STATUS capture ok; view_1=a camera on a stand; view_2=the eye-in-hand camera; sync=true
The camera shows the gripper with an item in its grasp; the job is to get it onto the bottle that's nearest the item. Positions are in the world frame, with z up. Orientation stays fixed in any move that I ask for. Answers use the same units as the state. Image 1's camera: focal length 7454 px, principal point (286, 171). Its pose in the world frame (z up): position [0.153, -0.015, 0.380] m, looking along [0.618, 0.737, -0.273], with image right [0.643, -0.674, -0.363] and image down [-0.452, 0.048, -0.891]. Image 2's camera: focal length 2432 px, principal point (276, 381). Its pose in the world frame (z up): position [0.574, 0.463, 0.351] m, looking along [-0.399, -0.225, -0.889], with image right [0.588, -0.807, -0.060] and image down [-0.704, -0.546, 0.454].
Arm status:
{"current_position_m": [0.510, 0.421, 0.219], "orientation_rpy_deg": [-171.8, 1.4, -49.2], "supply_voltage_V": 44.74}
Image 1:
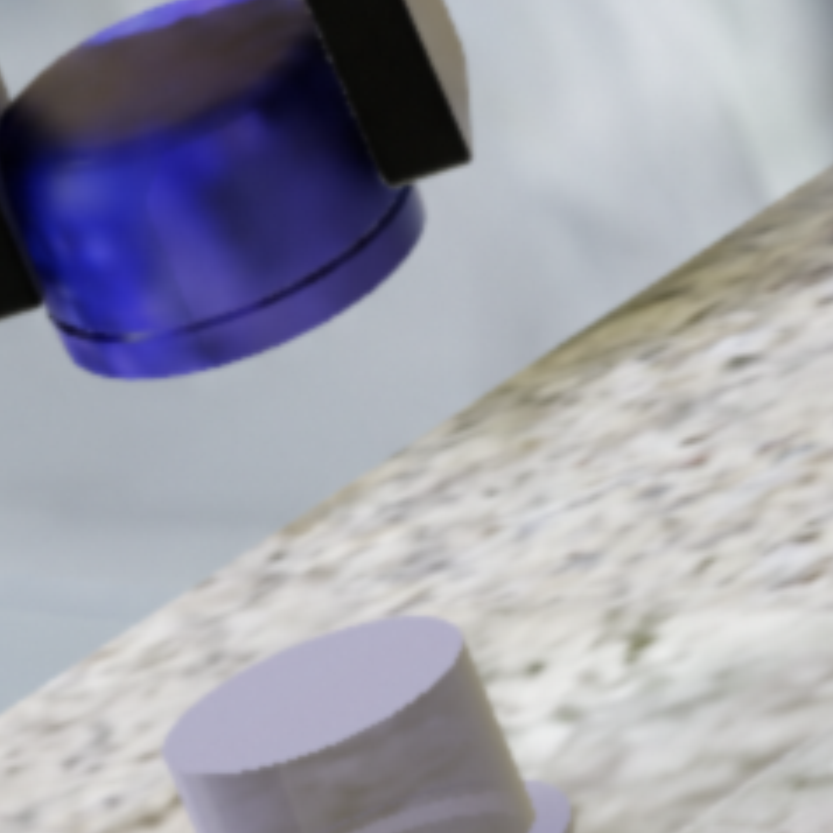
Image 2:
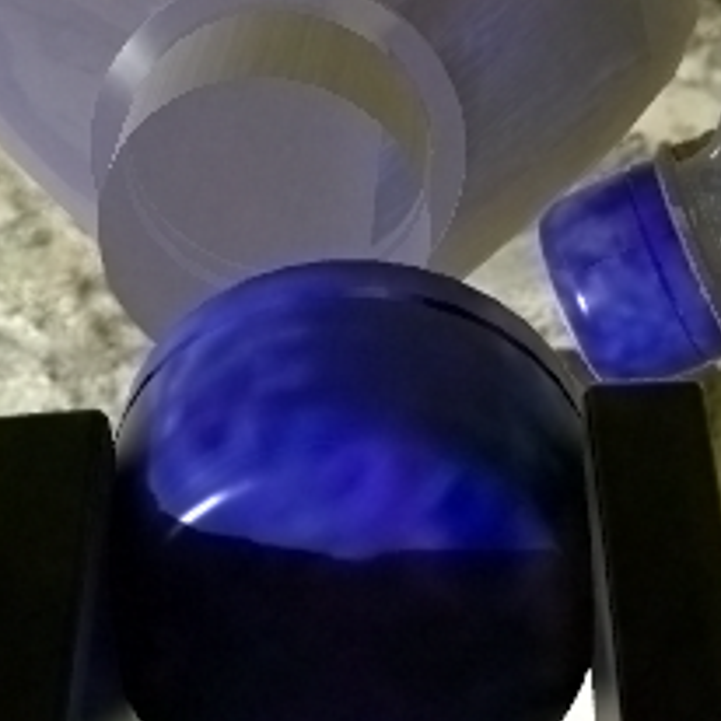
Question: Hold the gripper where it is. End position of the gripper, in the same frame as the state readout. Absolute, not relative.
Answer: [0.510, 0.421, 0.219]
